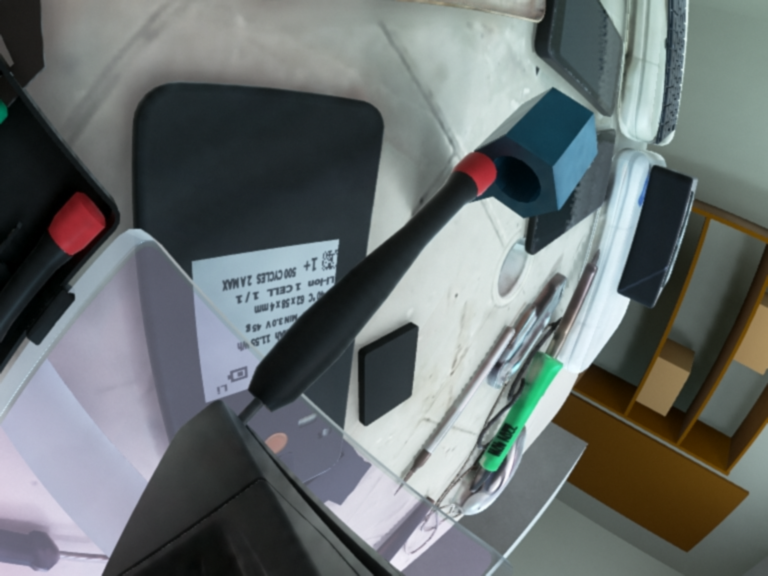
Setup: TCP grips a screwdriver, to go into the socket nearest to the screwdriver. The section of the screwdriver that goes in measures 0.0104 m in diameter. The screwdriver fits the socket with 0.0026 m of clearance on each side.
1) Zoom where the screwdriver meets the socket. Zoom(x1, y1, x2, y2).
zoom(370, 80, 570, 280)
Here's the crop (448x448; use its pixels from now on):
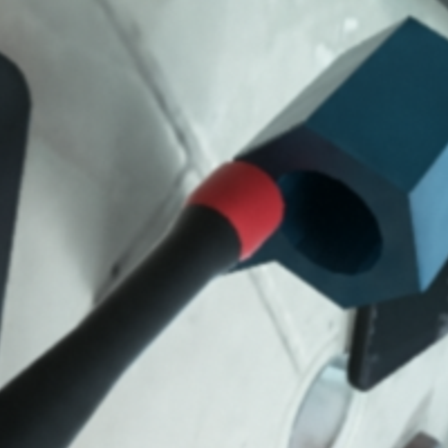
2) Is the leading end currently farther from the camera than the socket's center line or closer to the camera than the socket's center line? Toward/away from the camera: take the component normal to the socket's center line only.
farther
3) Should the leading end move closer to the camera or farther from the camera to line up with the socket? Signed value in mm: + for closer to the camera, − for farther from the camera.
3.7
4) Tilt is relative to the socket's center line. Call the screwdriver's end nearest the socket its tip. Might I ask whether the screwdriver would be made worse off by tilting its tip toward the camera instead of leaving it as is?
No
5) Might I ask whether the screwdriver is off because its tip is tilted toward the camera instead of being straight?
No
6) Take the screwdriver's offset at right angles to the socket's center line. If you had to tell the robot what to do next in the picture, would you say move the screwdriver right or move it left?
I'd say move it right.
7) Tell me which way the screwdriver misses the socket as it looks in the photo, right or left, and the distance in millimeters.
Left, 9.4 millimeters
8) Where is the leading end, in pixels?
(248, 195)
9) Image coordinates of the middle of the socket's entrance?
(326, 224)
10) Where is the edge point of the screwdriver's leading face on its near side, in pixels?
(269, 169)
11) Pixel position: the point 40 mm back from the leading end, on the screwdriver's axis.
(63, 388)
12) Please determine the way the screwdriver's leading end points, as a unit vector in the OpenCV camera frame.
[0.59, -0.65, 0.47]
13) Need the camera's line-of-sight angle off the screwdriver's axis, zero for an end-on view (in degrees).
39°
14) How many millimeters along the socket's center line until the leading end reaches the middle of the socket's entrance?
2.1 mm
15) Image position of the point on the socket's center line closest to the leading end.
(317, 233)
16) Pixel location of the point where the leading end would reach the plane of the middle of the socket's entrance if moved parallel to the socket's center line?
(257, 186)
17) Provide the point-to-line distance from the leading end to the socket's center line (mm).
10.1 mm
